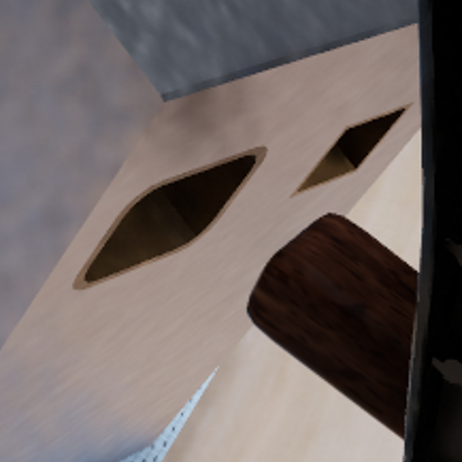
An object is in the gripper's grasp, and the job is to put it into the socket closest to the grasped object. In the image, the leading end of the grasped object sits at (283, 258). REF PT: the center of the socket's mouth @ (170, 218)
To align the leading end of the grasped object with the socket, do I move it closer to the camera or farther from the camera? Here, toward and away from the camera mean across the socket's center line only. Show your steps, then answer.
Leading end at (283, 258), socket at (170, 218)
Gap along the axis ≈ 10.1 mm
Pushed straight in, it lands at (229, 187)
Its miss has a component of 12.0 px farther from the camera
Scale that way ≈ 2.7 px/mm
Offset = 12.0 / 2.7 = 4.4 mm
Final answer: Closer

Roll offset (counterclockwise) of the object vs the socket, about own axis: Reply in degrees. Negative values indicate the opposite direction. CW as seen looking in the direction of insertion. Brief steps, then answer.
Across its leading end, its midline runs from (266, 290) to (301, 225)
Matched to the socket, that would run from (266, 290) to (301, 224)
So it's rolled about 1° counterclockwise
Final answer: 1

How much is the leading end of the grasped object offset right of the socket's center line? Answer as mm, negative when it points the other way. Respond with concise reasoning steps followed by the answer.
Leading end at (283, 258), socket at (170, 218)
Gap along the axis ≈ 10.1 mm
Pushed straight in, it lands at (229, 187)
Its miss has a component of 65.5 px right
Scale that way ≈ 9.13 px/mm
Offset = 65.5 / 9.13 = 7.2 mm
Final answer: 7.2

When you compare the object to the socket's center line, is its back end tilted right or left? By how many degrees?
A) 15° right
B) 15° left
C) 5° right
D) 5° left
A

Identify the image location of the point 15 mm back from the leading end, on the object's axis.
(390, 340)

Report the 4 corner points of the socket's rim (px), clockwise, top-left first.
(139, 193), (268, 147), (198, 240), (73, 290)

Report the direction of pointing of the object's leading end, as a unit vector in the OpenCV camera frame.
[-0.77, -0.62, 0.13]

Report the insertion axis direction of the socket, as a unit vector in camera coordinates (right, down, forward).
[-0.59, -0.80, 0.14]

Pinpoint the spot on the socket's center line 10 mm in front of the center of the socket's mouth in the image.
(224, 290)

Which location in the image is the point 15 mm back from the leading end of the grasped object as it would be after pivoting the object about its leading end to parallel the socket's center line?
(364, 364)
